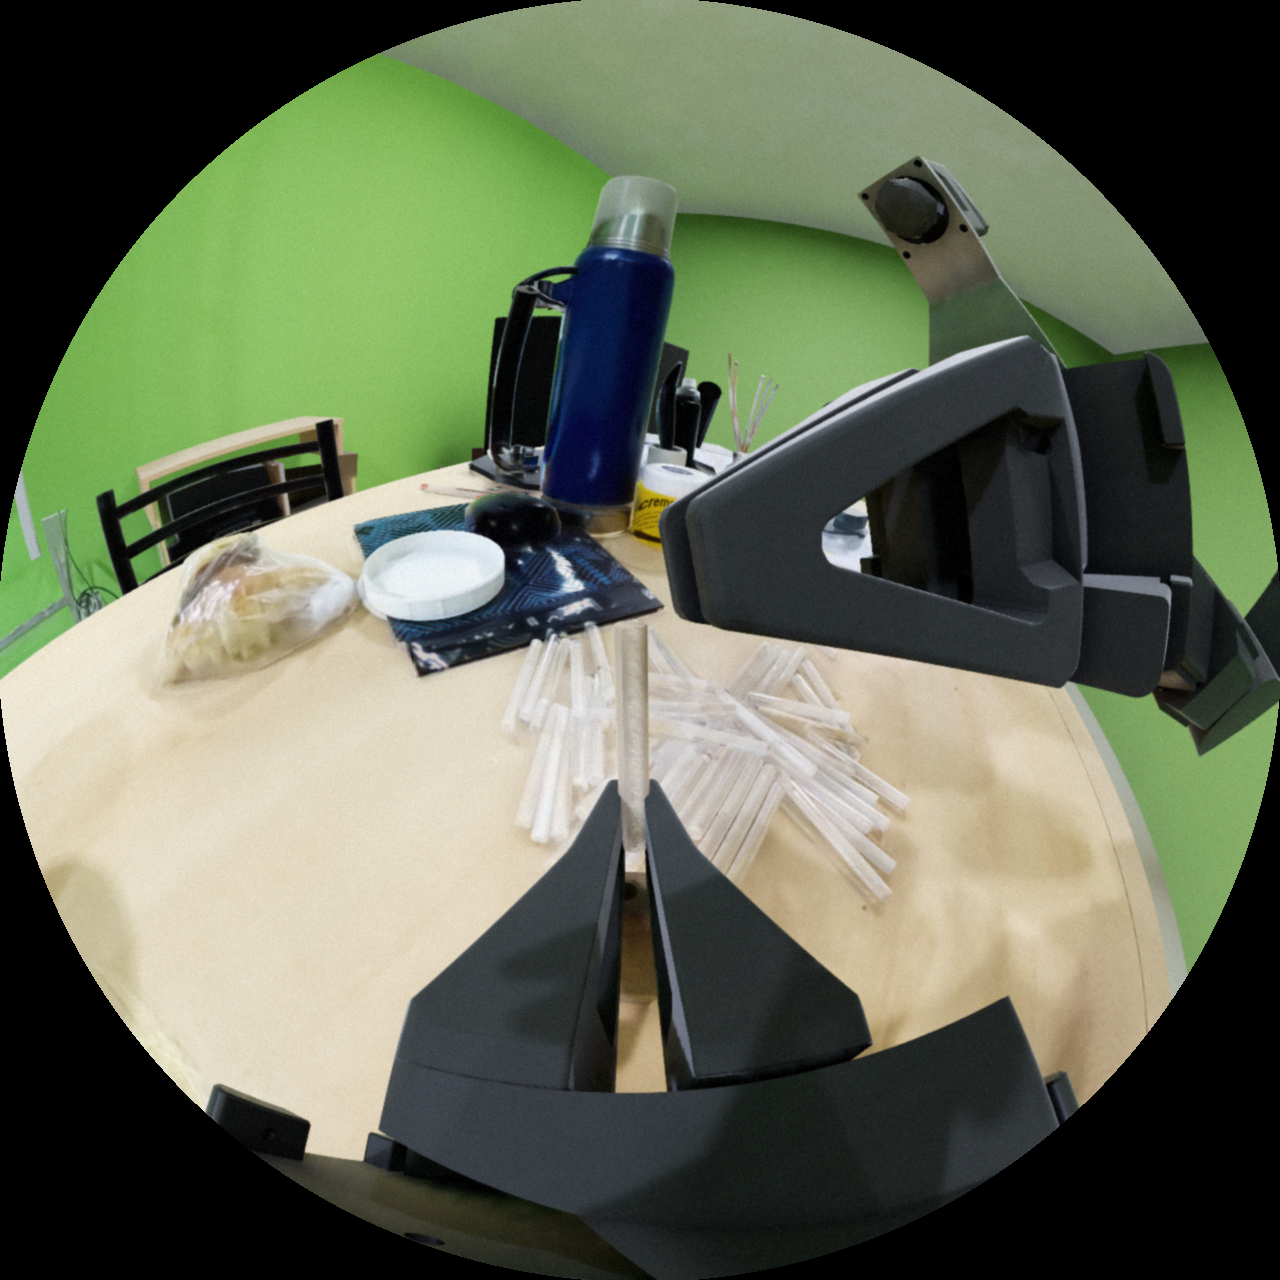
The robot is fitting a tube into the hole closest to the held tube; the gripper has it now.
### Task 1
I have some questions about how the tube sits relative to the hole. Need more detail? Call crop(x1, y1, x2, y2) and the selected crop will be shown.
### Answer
crop(500, 720, 730, 950)
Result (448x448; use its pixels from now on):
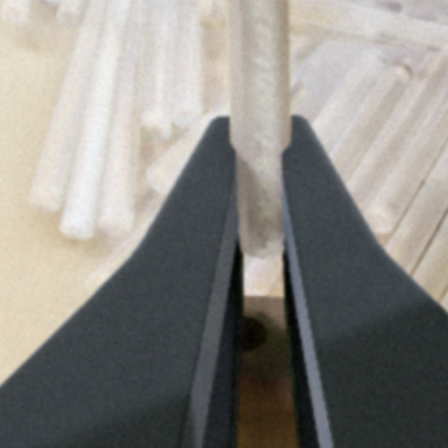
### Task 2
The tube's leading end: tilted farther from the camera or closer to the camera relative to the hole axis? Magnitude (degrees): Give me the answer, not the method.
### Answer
Farther, 3 deg
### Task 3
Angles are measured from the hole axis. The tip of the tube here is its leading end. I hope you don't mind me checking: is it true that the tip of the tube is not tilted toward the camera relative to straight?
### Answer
Yes
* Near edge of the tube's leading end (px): (264, 261)
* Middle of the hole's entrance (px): (238, 333)
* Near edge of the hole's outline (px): (238, 352)
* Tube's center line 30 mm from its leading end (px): (258, 27)
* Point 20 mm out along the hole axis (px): (237, 213)
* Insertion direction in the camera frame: [-0.01, 0.99, 0.17]
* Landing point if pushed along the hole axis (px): (263, 331)
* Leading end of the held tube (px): (263, 243)
